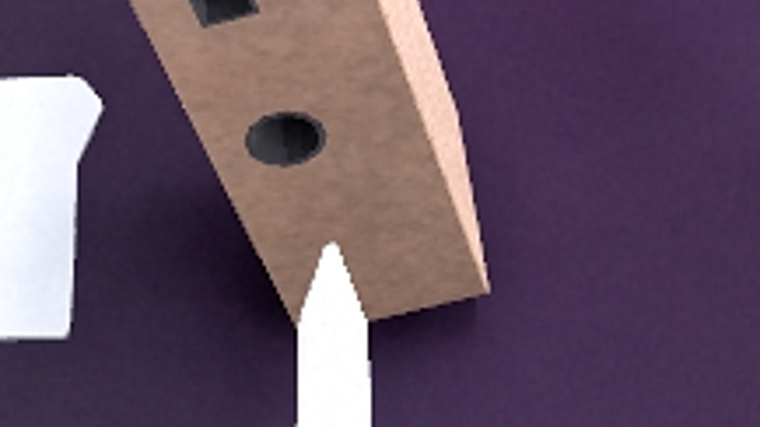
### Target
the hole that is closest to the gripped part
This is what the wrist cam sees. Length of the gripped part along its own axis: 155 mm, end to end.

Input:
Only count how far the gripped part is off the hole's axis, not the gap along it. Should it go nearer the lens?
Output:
No
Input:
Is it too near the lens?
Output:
Yes
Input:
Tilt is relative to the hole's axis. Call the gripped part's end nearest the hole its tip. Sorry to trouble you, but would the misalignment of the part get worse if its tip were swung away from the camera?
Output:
Yes
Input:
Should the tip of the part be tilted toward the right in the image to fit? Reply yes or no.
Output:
no
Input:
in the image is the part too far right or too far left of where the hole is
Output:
too far right
